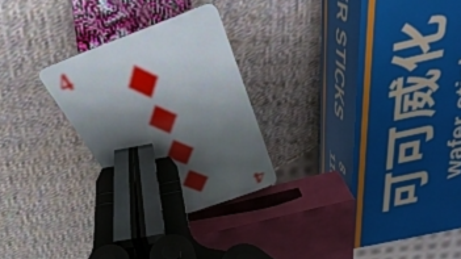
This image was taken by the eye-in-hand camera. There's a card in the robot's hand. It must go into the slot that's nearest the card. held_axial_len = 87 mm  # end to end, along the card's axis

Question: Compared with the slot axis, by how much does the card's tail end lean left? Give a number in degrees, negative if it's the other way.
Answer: +8

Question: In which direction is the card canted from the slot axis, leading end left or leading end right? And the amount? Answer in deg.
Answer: right, 8°

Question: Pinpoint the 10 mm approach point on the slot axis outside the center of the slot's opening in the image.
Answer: [222, 196]

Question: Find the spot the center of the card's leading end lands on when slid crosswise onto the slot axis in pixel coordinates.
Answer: [224, 203]

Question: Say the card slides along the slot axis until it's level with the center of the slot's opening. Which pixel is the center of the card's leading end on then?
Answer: [211, 213]

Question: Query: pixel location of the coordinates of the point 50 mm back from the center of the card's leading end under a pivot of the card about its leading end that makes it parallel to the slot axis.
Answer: [184, 116]

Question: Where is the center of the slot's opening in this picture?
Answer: [226, 211]

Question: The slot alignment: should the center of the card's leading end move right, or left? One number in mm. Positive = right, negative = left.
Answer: +5.8

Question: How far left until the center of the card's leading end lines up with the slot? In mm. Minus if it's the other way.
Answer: -5.8

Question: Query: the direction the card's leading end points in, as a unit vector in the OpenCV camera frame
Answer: [0.39, 0.73, 0.56]

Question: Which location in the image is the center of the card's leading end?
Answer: [209, 205]

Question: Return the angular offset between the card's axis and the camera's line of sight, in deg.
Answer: 37°

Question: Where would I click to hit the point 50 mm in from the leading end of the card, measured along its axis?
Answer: [165, 122]
